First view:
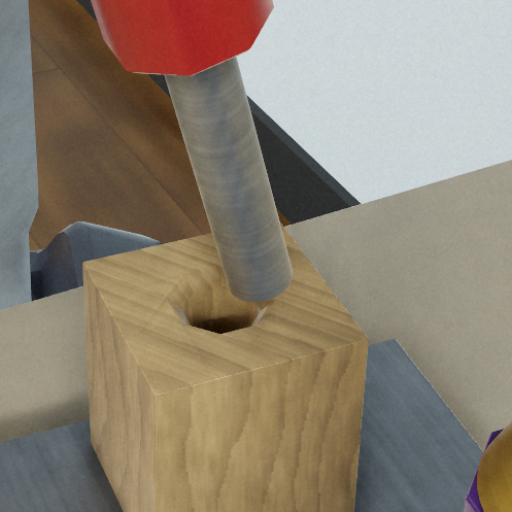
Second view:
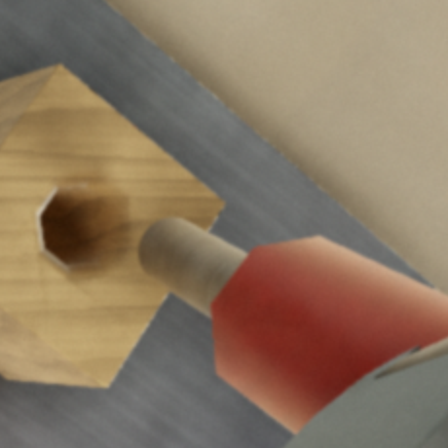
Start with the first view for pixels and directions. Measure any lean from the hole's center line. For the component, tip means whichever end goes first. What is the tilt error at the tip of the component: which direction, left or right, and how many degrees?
Right, 13°
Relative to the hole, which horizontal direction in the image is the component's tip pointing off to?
Right
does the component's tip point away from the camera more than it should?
yes
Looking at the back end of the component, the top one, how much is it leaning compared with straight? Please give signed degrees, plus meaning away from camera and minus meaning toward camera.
-7°
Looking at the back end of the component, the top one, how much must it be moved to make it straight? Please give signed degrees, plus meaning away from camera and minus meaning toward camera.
+7°
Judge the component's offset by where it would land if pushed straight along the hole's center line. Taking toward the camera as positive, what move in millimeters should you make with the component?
-6.9 mm
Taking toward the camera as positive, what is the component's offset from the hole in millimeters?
6.9 mm
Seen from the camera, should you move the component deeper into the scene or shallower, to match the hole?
Deeper
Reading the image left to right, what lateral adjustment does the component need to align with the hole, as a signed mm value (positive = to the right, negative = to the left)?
-5.2 mm
